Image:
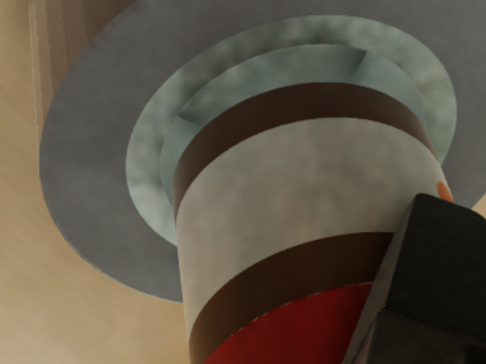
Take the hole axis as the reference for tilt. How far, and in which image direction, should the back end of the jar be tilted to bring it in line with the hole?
4° to the right
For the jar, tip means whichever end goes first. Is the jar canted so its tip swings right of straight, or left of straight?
Right
